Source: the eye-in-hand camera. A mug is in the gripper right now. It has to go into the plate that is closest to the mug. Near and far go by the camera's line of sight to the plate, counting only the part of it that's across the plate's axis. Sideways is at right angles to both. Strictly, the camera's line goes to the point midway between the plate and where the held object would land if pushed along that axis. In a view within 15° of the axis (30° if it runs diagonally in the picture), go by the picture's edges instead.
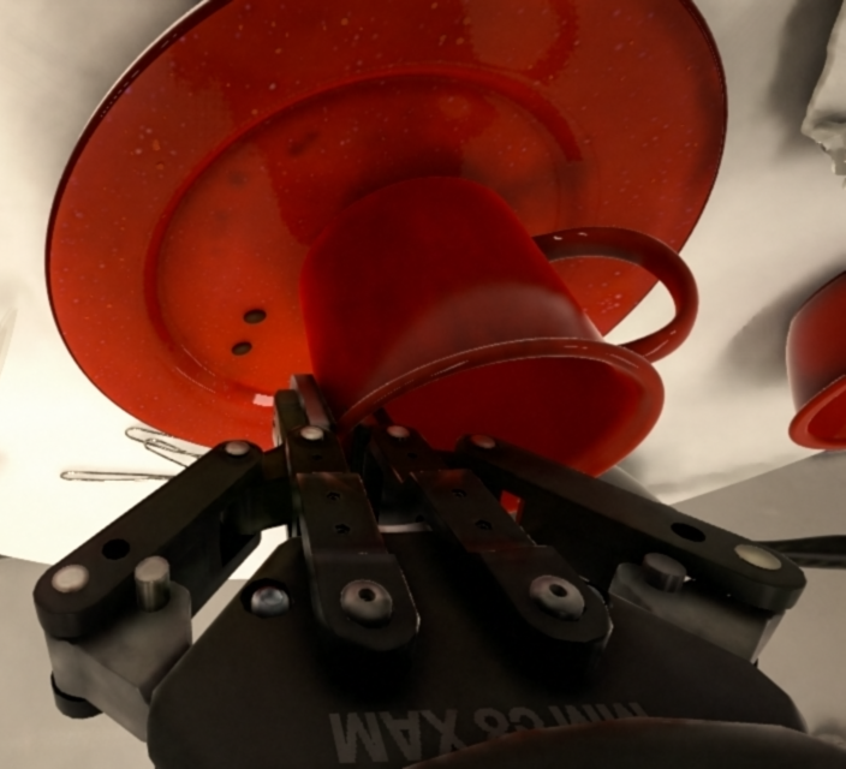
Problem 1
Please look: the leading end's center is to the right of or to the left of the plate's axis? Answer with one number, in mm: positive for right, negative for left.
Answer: 15.1
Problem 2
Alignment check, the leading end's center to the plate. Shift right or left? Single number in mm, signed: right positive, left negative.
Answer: -15.1
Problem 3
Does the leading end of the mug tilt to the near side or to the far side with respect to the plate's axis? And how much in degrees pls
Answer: Far side, 4 degrees
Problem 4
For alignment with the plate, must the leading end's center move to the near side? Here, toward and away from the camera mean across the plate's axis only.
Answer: No
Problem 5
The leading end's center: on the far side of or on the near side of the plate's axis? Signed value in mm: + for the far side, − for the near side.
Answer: -14.8
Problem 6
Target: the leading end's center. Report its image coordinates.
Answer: (403, 272)
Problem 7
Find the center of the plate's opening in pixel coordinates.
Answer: (367, 291)
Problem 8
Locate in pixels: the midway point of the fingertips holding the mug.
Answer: (314, 402)
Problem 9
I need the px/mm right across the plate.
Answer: 2.5
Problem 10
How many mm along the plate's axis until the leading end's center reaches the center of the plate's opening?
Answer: 10.5 mm
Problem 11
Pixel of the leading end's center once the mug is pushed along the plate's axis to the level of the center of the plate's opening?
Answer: (396, 253)
